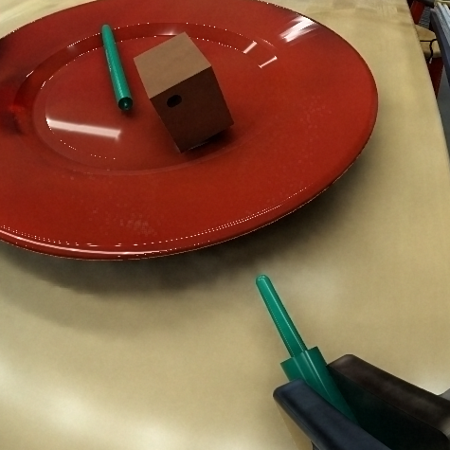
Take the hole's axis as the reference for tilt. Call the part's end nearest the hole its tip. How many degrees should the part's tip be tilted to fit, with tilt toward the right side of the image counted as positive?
-5.8°

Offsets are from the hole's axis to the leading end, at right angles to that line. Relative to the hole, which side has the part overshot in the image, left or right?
Left

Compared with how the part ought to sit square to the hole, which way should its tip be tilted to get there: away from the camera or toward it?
Away from the camera

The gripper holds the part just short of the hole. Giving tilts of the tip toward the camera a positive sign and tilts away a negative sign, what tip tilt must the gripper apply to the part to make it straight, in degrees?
-6.7°
